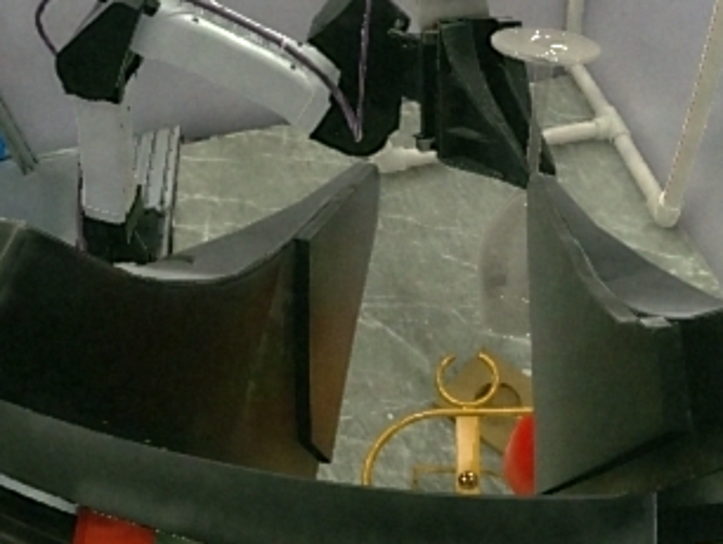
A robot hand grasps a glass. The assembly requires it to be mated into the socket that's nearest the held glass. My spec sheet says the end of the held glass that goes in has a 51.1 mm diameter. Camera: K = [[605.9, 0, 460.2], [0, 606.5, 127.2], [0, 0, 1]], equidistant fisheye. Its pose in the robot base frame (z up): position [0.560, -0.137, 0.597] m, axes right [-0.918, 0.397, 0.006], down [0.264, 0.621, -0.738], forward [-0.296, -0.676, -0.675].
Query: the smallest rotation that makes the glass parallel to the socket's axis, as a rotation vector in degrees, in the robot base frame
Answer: [-14, 10, 0]
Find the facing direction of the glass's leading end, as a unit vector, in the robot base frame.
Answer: [0.18, 0.25, -0.95]
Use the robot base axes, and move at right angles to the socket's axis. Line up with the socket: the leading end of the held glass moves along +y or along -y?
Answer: -y
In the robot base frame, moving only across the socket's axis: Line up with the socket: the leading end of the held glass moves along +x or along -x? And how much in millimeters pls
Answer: Can't tell exactly from this view: somewhere between 16 mm -x and 5 mm -x. A closer look or another angle would help.
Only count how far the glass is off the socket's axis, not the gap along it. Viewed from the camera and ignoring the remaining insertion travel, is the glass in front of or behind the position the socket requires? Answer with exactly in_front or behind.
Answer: in_front
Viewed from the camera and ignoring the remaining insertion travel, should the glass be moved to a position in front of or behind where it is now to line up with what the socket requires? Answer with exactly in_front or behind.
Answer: behind
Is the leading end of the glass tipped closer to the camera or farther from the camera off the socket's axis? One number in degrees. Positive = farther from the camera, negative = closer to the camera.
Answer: -18
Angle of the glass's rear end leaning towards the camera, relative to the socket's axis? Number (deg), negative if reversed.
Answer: -18
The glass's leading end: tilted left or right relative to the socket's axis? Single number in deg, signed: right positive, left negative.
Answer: -1
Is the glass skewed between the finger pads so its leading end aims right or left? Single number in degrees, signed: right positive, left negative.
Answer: 0
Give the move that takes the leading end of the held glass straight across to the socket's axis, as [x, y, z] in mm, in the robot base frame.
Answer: [-7.6, -12.1, 0.0]
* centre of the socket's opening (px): (496, 403)
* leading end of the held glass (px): (510, 317)
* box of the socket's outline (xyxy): [472, 381, 521, 426]
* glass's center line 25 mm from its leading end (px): (514, 292)
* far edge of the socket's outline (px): (500, 381)
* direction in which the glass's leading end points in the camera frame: [-0.07, 0.90, 0.42]
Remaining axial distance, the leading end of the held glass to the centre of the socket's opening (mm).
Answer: Hard to tell from this far: probably 172 to 241 mm. A closer look would settle it.
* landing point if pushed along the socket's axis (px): (495, 415)
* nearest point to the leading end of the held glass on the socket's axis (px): (512, 301)
